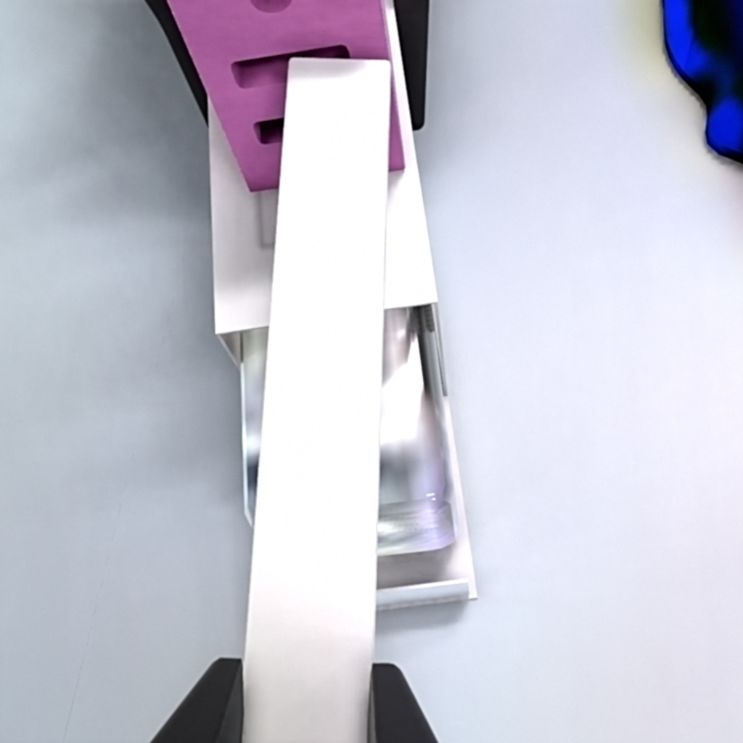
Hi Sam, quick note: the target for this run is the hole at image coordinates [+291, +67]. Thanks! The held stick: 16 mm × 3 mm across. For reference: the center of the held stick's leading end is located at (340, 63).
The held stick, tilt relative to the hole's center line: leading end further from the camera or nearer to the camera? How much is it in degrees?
Nearer, 4.8°
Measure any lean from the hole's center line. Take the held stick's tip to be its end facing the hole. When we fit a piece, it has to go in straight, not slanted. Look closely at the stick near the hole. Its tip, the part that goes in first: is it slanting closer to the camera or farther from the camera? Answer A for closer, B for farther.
A
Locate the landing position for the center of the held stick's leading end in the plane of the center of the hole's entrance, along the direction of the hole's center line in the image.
(338, 46)
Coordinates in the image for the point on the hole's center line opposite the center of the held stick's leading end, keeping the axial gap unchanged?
(292, 85)
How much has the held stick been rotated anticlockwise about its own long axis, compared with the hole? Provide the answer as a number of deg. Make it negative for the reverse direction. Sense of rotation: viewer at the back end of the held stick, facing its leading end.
-7.5
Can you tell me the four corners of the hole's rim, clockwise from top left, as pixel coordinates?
(228, 62), (347, 43), (353, 71), (238, 89)
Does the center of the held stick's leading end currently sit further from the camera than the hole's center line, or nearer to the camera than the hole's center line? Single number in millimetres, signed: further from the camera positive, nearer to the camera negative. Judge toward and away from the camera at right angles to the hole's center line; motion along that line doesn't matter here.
-4
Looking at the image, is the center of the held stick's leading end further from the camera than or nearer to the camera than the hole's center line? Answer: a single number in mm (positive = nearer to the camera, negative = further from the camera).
4
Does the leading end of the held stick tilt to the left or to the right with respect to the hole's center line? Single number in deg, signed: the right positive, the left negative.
6.6
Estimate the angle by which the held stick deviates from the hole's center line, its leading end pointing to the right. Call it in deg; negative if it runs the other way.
6.6
